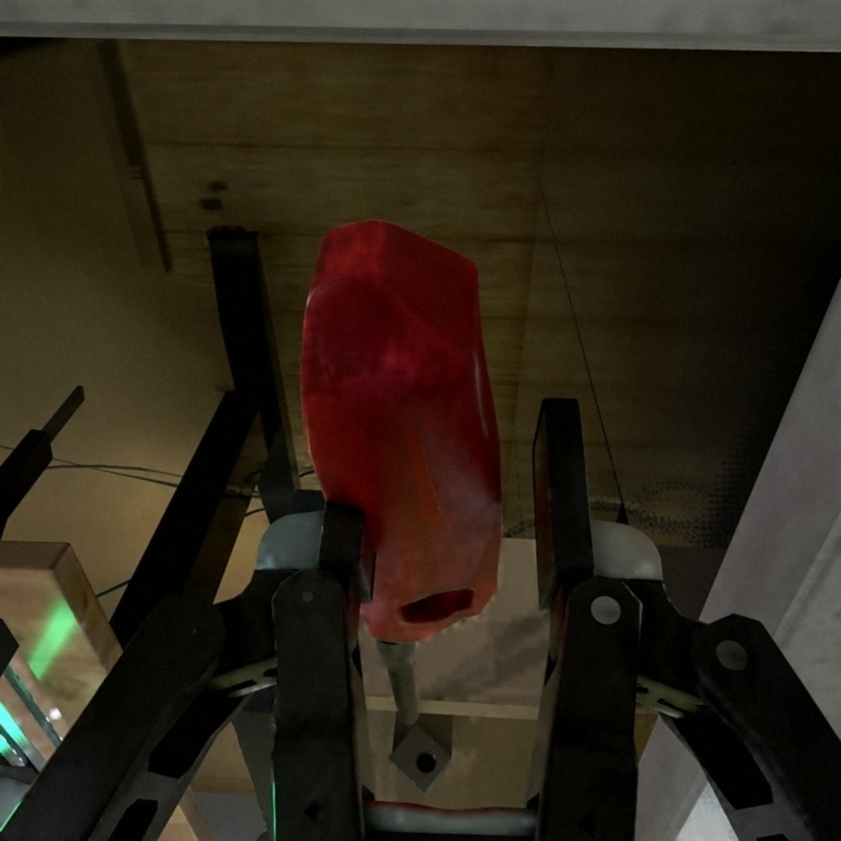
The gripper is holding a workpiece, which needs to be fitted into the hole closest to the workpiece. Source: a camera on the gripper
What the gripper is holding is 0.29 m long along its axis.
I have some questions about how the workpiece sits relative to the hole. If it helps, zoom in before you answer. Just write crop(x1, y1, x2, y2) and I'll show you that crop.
crop(350, 670, 480, 800)
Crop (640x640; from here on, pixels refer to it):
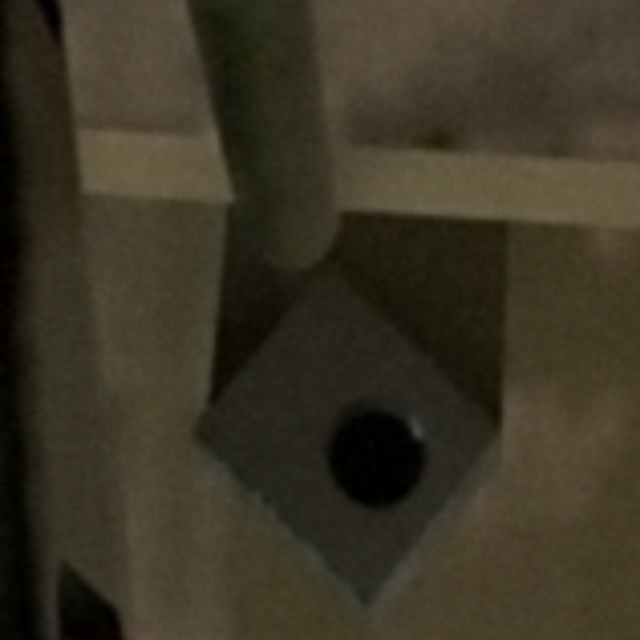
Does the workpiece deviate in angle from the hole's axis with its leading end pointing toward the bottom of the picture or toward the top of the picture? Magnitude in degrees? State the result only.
0 degrees
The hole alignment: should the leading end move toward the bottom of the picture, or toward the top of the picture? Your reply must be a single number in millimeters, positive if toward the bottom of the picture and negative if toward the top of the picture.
-0.7
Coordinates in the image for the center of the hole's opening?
[375, 450]
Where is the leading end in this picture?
[289, 216]
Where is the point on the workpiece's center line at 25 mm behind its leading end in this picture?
[281, 158]
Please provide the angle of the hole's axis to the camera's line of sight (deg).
8
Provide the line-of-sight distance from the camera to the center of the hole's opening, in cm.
50.7 cm
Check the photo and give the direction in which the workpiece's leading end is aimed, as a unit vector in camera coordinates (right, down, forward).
[0.02, 0.58, 0.82]
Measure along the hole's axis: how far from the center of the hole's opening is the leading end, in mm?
Unclear from nearly end-on: about 134 to 186 mm. A side view would settle it.
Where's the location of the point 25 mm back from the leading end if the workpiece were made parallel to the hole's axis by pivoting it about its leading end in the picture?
[277, 158]
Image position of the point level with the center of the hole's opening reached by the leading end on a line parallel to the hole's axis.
[337, 456]
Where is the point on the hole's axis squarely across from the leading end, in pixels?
[341, 208]
